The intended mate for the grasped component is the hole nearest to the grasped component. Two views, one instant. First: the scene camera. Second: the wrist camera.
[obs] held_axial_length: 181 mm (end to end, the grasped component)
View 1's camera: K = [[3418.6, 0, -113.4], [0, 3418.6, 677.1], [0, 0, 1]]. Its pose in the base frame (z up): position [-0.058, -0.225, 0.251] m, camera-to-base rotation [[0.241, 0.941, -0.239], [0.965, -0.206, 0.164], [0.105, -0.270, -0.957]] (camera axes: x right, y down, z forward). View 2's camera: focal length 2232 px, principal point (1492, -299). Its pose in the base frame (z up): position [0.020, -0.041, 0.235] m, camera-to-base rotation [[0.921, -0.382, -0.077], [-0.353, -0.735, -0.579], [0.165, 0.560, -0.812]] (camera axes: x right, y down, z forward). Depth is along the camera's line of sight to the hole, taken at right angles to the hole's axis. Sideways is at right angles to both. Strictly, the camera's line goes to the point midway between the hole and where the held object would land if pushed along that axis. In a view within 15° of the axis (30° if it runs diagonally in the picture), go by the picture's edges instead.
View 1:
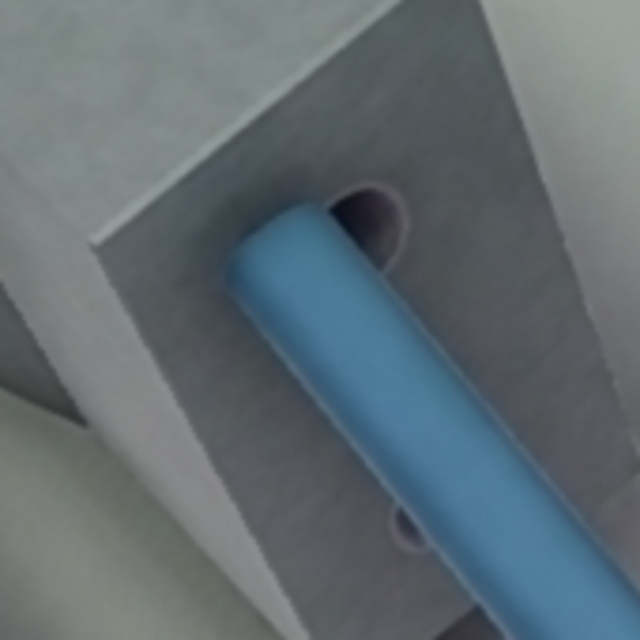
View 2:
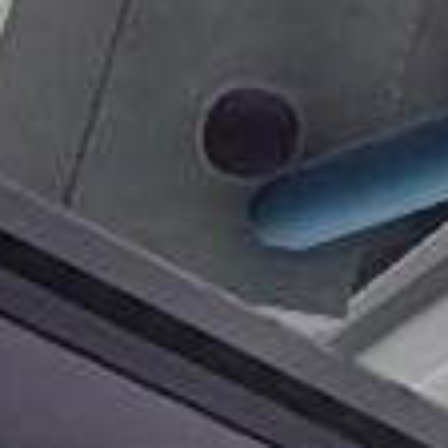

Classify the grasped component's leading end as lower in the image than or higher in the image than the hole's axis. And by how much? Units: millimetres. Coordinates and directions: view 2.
lower, 8.5 mm
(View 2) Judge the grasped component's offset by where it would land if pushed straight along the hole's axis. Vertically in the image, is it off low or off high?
Low
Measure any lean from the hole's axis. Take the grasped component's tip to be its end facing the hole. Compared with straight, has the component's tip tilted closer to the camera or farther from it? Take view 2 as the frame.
Closer to the camera.
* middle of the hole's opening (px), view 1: (341, 253)
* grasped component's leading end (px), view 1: (275, 247)
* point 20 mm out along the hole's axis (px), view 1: (543, 446)
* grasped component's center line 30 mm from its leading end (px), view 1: (560, 599)
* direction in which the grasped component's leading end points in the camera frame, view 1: [-0.47, -0.71, 0.52]
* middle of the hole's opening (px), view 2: (251, 133)
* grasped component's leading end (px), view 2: (284, 213)
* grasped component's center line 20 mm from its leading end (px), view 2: (402, 170)
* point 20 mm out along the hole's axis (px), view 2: (346, 94)
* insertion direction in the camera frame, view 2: [-0.77, 0.29, 0.57]
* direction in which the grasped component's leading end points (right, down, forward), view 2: [-0.82, 0.31, 0.48]
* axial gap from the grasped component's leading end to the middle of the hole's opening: 1.9 mm
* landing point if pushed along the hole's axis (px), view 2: (275, 216)
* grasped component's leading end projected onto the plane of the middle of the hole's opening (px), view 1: (256, 229)
